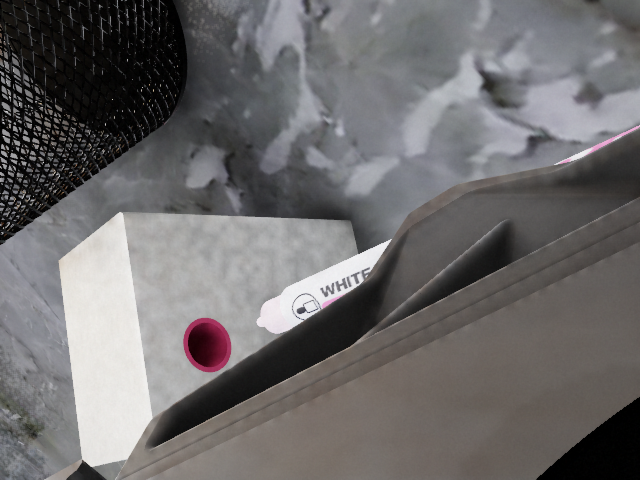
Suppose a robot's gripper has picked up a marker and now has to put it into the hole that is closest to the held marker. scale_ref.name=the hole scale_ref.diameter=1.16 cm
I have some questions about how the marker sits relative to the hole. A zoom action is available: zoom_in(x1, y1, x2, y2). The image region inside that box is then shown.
zoom_in(110, 170, 390, 450)
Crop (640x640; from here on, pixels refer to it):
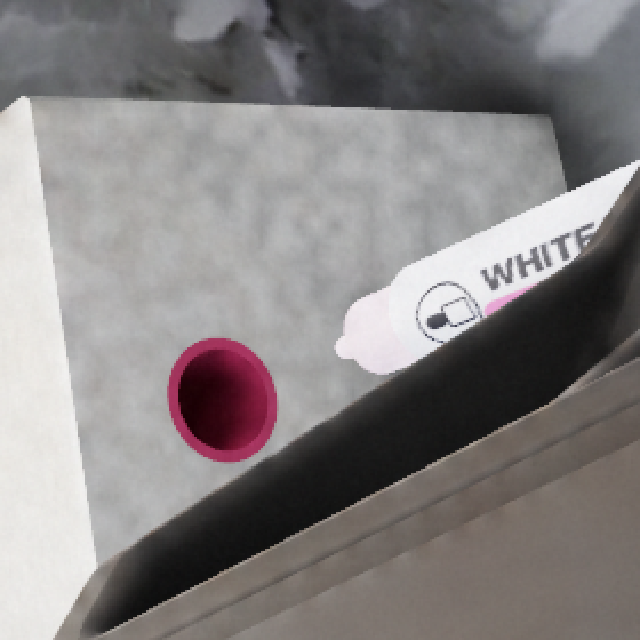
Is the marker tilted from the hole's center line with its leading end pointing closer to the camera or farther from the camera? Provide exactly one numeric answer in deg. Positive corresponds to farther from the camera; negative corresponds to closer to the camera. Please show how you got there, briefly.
Leading end at [340, 350]
30 mm back along its center line: [538, 267]
If it were straight, that would be at [534, 271]
The difference has a component of 4.5 px farther from the camera
At about 8.03 px/mm, that's 4.5 / 8.03 = 0.6 mm
Its rear end leans asin(0.6 / 30) = 1° that way, so its leading end points closer to the camera
Final answer: -1
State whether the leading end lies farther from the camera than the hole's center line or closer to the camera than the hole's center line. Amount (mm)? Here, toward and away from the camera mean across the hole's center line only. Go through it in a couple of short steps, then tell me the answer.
Leading end at [340, 350], hole at [223, 399]
Gap along the axis ≈ 25.2 mm
Pushed straight in, it lands at [211, 402]
Its miss has a component of 12.6 px closer to the camera
Scale that way ≈ 7.62 px/mm
Offset = 12.6 / 7.62 = 1.7 mm
Final answer: 1.7 mm closer
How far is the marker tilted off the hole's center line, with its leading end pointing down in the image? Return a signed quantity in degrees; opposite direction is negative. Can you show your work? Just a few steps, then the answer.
Leading end at [340, 350]
30 mm back along its center line: [538, 267]
If it were straight, that would be at [534, 271]
The difference has a component of 2.0 px up in the image
At about 11.41 px/mm, that's 2.0 / 11.41 = 0.2 mm
Its rear end leans asin(0.2 / 30) = 0° that way
Final answer: 0
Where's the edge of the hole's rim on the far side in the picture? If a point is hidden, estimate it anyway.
[263, 383]
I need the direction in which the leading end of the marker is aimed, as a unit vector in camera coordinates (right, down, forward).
[-0.64, 0.33, 0.70]
